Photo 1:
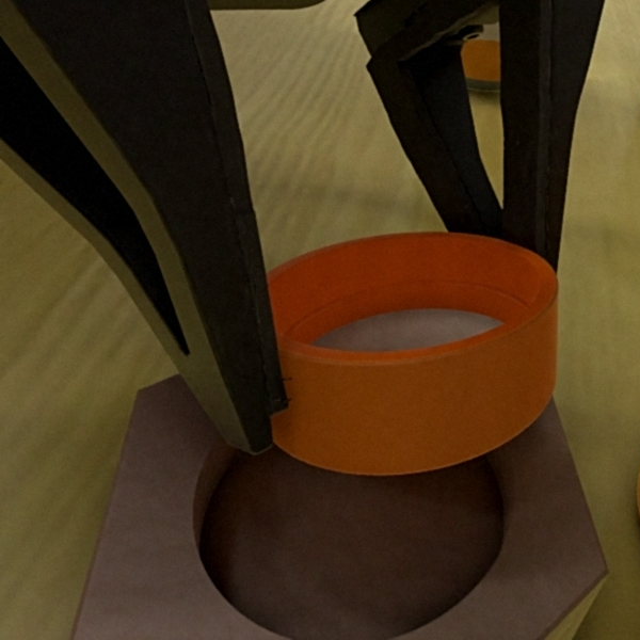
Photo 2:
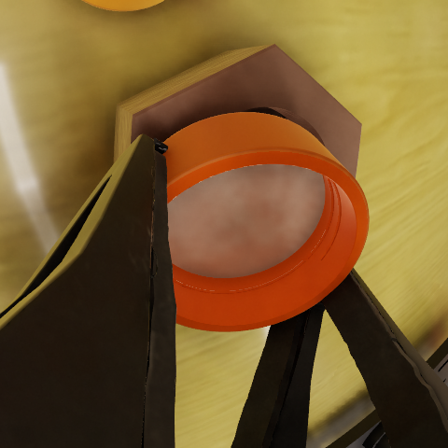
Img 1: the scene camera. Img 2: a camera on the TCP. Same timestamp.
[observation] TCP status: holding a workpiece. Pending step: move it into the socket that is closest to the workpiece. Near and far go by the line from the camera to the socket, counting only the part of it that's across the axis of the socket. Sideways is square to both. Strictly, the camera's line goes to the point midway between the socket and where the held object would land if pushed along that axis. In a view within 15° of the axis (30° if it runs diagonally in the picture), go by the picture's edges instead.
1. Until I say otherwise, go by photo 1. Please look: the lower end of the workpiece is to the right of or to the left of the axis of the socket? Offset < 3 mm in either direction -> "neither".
Right
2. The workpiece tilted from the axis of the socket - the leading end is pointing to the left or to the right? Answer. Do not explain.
Right
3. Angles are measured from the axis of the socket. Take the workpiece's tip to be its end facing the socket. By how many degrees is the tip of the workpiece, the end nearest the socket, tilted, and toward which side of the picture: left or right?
10.4° to the right
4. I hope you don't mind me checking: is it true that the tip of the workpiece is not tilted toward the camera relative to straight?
No
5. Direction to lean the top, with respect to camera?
Toward the camera.
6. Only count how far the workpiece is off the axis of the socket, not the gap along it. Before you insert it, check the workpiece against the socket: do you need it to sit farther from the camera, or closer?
Closer
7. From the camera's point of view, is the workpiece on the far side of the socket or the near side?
The far side
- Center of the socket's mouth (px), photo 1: [365, 476]
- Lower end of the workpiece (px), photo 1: [413, 380]
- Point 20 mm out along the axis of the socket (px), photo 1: [373, 399]
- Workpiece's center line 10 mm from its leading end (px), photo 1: [409, 329]
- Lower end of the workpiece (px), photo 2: [236, 207]
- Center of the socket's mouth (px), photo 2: [262, 196]
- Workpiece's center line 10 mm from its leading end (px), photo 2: [245, 234]
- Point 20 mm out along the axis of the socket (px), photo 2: [304, 220]
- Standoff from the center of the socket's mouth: 10.5 mm
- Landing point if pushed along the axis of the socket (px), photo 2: [218, 194]
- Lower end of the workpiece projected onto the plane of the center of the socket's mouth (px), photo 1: [407, 418]
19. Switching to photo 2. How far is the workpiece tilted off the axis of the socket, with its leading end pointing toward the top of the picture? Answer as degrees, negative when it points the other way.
20.5
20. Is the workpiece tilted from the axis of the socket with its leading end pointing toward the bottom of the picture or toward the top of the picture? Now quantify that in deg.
20.5 degrees up
